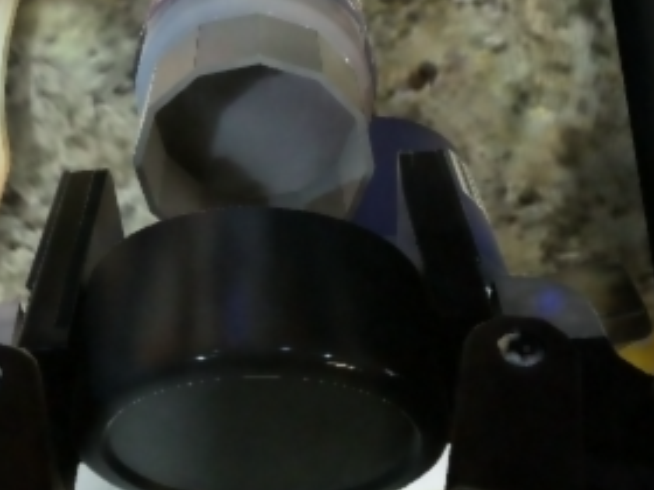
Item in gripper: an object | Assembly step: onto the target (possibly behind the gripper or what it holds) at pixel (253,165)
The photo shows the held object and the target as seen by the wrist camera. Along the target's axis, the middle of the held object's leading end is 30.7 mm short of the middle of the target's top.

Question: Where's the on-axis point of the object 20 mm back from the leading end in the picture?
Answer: (259, 445)

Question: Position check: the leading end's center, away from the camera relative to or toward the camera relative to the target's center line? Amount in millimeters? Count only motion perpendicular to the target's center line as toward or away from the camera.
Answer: Away, 2 mm

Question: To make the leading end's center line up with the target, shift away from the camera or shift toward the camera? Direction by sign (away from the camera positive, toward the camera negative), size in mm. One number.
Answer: -2

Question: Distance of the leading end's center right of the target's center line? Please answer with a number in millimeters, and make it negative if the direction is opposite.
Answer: 0

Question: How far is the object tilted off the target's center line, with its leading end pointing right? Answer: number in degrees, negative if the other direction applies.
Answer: -1

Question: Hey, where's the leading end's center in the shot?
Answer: (255, 301)

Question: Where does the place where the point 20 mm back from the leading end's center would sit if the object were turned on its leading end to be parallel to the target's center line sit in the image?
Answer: (256, 416)

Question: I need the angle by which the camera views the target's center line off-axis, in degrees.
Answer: 32°

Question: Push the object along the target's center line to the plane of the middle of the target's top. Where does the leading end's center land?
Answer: (254, 177)

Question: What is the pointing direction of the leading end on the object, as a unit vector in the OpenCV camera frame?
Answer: [-0.05, -0.73, 0.68]

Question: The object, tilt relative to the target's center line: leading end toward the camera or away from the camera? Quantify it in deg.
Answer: Toward, 17°

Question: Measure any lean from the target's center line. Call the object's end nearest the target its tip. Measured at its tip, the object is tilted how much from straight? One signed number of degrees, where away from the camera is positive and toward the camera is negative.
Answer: -17°
